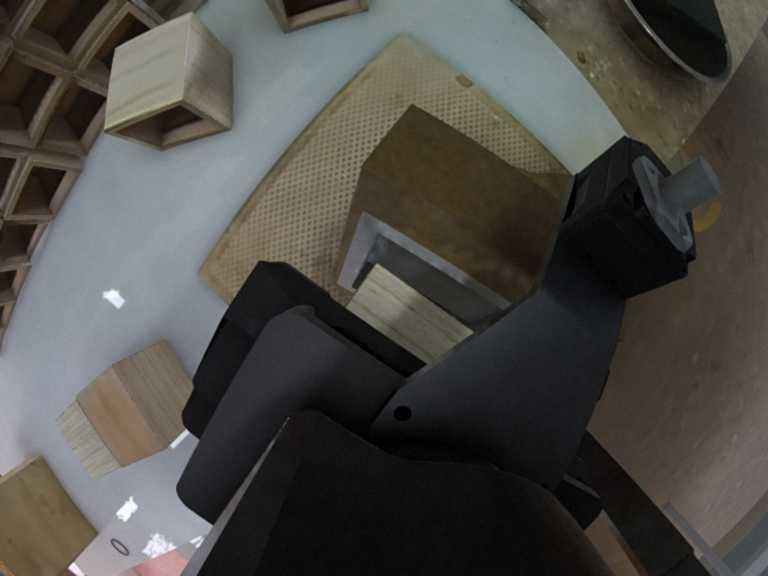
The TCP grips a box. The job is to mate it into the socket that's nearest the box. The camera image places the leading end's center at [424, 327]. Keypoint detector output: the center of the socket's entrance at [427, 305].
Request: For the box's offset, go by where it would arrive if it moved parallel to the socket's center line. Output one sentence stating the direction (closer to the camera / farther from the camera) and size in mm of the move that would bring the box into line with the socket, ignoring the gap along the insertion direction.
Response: Move it 4.1 mm closer to the camera.
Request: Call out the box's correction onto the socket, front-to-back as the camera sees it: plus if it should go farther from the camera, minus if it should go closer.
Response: -4.1 mm
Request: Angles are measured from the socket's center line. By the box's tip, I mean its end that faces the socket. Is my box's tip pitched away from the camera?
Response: No.
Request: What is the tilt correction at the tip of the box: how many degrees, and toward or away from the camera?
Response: 2° away from the camera
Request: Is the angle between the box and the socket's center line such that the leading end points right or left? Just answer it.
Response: right
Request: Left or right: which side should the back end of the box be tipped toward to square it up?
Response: Right
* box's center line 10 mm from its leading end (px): [414, 342]
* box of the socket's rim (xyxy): [351, 232, 532, 349]
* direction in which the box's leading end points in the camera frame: [0.54, -0.79, 0.30]
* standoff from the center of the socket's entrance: 11.5 mm
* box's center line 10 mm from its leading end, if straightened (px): [416, 342]
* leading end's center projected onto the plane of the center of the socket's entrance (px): [432, 310]
